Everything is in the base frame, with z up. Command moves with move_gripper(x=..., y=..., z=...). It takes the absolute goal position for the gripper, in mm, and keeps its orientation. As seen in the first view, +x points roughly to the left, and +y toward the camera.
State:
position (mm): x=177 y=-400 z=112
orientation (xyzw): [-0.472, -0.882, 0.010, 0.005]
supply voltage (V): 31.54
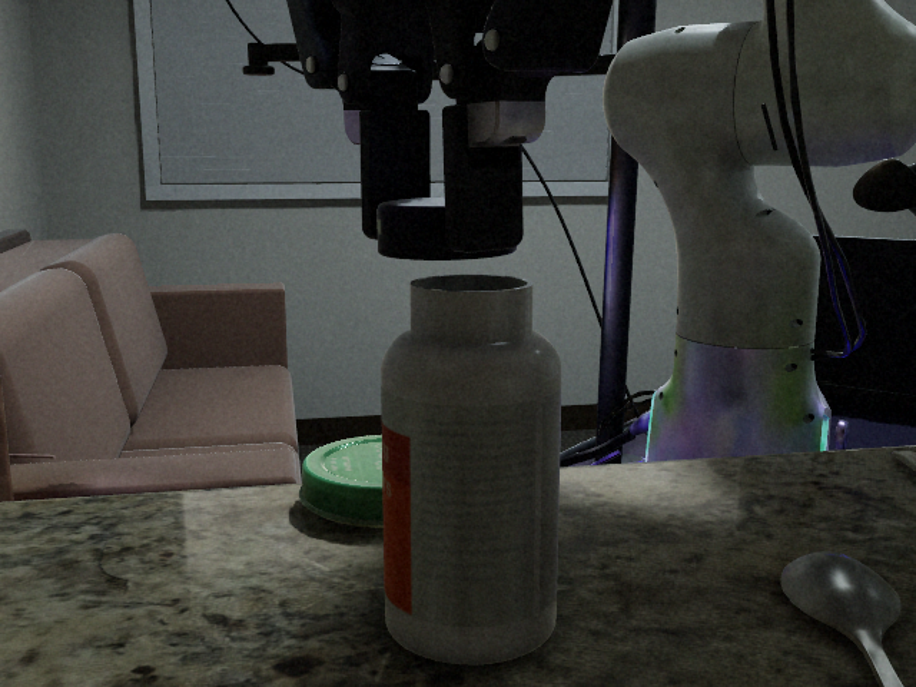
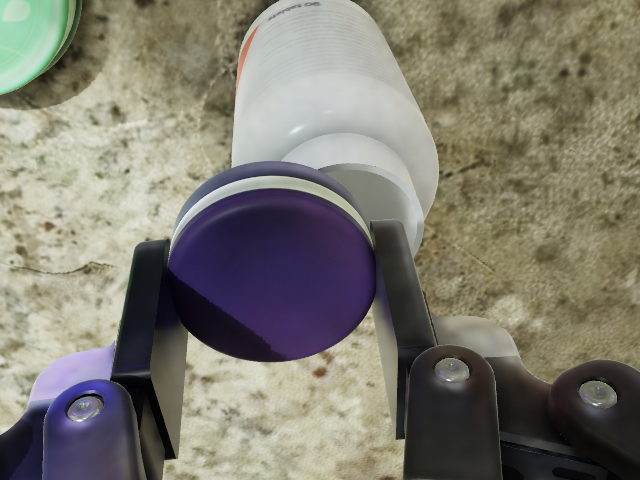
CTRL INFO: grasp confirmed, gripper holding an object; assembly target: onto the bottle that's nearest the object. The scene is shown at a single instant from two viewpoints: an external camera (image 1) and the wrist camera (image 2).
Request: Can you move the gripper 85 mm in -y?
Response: move_gripper(x=177, y=-485, z=112)

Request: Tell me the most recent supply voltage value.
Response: 31.54 V
